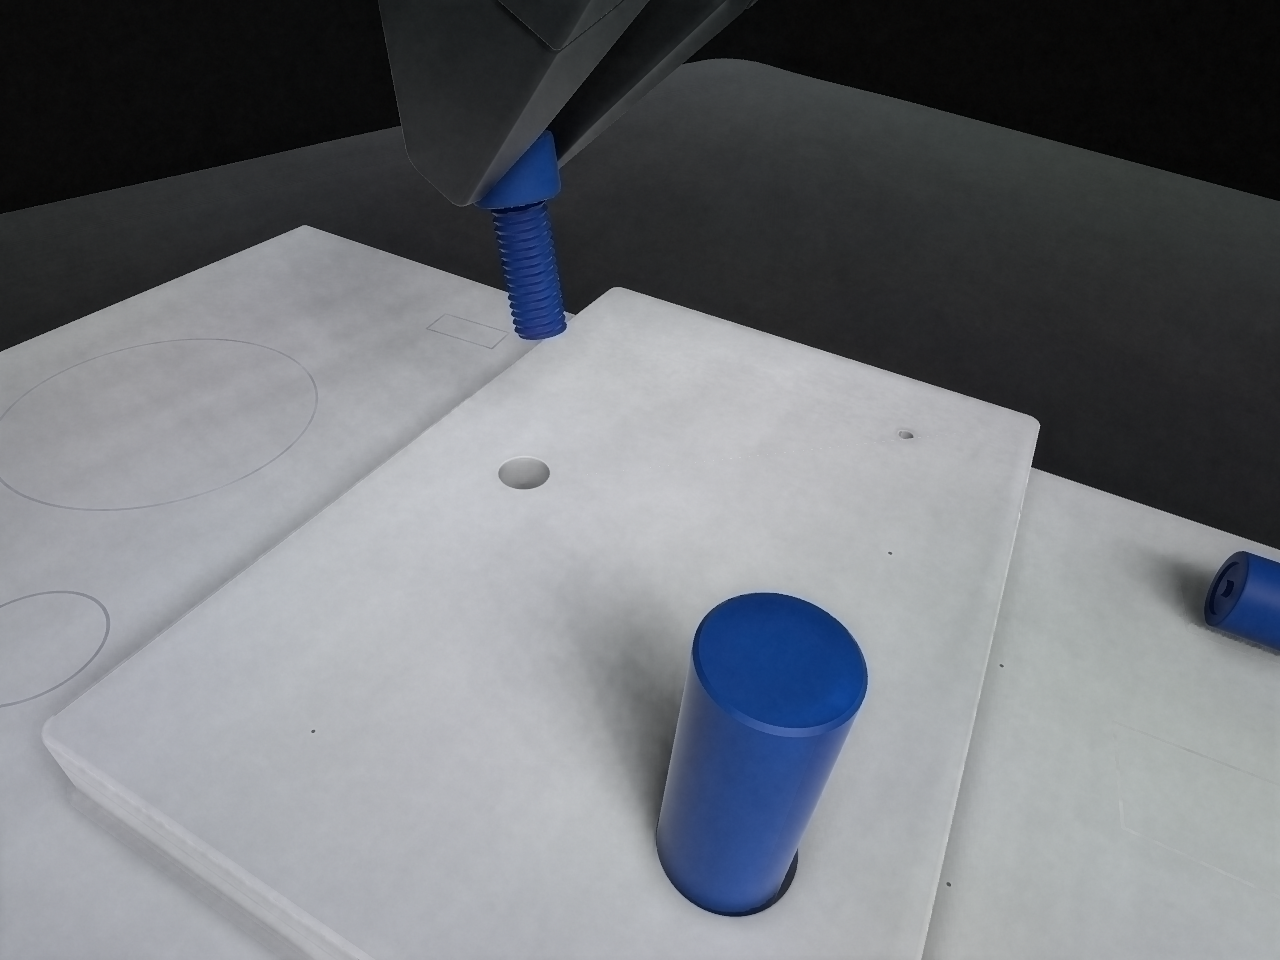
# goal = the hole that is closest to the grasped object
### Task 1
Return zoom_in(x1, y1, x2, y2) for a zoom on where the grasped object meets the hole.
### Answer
zoom_in(380, 110, 880, 610)
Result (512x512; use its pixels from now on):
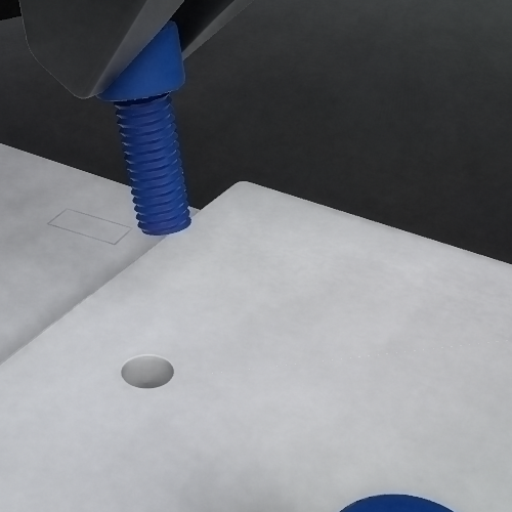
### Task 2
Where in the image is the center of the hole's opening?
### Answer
(147, 370)
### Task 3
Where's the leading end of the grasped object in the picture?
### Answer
(165, 225)
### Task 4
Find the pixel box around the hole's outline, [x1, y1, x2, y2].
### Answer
[121, 355, 173, 387]
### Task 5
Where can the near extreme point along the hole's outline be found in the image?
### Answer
(147, 387)
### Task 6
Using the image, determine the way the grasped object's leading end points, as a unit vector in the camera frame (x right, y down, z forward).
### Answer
[0.11, 0.84, 0.54]
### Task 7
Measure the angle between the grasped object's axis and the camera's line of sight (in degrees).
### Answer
69°
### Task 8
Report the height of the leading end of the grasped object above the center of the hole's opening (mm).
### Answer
29.4 mm
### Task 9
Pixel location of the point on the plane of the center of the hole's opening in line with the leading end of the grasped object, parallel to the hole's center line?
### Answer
(165, 372)
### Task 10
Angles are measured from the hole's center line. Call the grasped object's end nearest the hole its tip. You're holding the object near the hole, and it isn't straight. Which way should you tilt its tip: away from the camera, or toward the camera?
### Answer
away
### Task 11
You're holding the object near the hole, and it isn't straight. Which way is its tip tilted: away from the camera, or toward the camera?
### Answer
toward
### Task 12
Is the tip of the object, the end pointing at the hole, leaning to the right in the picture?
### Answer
Yes
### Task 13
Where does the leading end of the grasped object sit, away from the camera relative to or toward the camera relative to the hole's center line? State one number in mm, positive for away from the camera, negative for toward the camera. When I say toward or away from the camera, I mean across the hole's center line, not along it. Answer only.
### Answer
-0.6
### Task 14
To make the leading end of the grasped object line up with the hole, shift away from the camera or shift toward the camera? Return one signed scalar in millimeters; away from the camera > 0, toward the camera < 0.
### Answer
0.6
